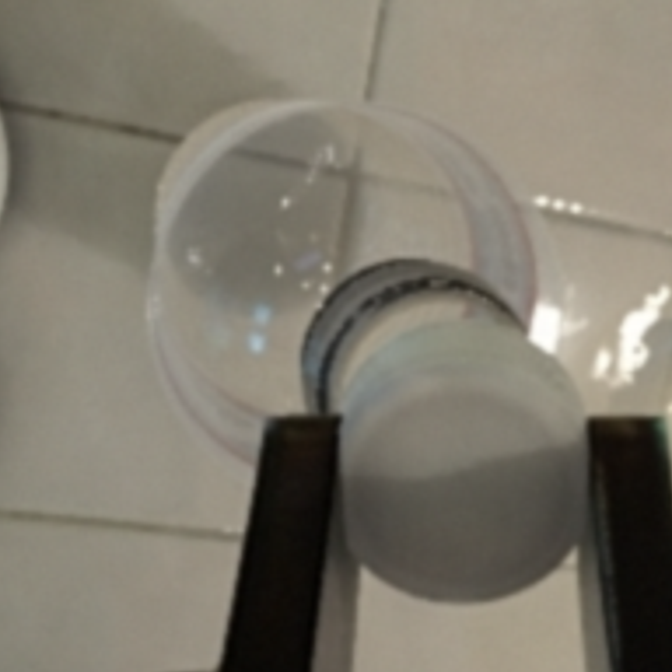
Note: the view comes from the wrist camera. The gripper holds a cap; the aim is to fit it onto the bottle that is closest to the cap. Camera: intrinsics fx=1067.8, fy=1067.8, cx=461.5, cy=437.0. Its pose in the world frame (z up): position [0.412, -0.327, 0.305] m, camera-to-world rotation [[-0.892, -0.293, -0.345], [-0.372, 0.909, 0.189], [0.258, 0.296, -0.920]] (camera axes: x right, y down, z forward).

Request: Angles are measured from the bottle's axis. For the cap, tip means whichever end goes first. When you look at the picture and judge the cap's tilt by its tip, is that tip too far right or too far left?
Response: The tip is too far right.

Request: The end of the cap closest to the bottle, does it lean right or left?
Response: It leans right.

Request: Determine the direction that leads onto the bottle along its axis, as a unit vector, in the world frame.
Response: [0.00, 0.00, -1.00]

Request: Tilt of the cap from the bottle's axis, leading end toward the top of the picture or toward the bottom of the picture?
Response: Up

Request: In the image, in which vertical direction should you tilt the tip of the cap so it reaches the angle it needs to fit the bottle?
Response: Down

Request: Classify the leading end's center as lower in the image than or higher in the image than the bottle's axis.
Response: Lower

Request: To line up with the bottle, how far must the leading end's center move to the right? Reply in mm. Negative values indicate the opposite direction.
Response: 0

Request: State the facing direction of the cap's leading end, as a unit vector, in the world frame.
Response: [-0.20, -0.18, -0.96]

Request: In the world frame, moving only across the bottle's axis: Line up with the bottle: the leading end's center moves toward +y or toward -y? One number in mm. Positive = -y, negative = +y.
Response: 2

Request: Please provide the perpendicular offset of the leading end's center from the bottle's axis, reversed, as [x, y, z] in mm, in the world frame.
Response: [1.0, -1.5, 0.0]

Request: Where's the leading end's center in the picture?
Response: (461, 438)

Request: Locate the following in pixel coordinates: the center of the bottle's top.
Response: (440, 402)

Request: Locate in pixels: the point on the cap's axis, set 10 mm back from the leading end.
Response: (461, 479)

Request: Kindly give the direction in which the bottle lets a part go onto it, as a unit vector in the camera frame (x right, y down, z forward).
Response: [-0.26, -0.30, 0.92]

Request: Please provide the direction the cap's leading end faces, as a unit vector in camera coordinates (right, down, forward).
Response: [0.00, -0.39, 0.92]

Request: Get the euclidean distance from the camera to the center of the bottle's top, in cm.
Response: 11.7 cm

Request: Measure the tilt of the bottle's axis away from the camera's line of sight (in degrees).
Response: 21 degrees

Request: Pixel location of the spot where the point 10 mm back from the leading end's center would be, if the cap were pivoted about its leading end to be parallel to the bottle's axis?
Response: (488, 469)

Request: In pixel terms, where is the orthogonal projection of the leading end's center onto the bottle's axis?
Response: (458, 422)

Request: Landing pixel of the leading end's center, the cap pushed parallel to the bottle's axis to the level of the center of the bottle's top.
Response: (443, 417)
